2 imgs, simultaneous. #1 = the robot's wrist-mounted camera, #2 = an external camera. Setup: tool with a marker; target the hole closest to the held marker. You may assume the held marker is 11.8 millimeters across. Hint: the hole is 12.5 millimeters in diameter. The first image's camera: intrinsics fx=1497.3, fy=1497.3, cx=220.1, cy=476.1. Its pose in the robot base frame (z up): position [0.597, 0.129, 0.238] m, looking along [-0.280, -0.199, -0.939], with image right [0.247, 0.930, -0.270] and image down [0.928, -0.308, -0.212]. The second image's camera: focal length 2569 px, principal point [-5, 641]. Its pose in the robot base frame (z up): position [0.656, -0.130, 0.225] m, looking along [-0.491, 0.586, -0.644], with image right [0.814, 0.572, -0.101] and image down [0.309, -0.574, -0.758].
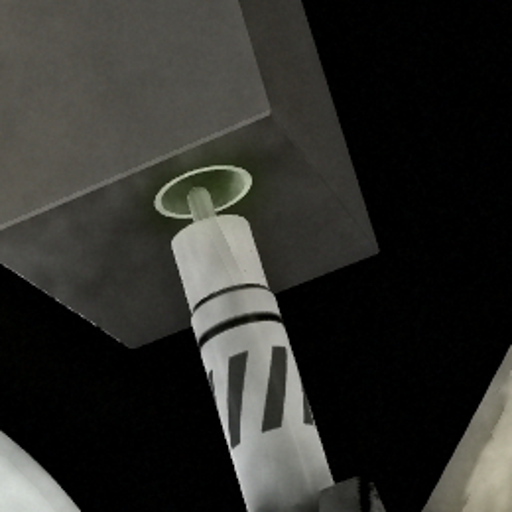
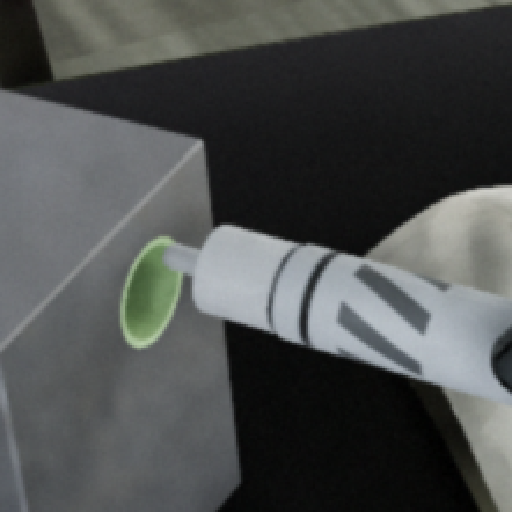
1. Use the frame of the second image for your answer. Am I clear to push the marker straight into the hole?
No. Shift the marker 5.0 mm toward the bottom of the picture and 3.6 mm further from the camera. Then slide it straight in.
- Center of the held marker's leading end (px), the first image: [195, 188]
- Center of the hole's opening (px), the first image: [203, 192]
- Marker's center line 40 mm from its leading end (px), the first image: [277, 454]
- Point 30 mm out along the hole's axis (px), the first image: [256, 383]
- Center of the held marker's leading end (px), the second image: [164, 253]
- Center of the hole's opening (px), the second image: [152, 292]
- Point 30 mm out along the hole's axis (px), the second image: [362, 352]
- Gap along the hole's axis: 2.1 mm
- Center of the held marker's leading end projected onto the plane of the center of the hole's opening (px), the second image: [149, 249]
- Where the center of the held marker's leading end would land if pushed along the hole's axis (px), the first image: [192, 174]
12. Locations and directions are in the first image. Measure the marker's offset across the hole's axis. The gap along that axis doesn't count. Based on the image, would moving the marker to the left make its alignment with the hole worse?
Yes
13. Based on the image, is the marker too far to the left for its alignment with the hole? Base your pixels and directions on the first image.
Yes
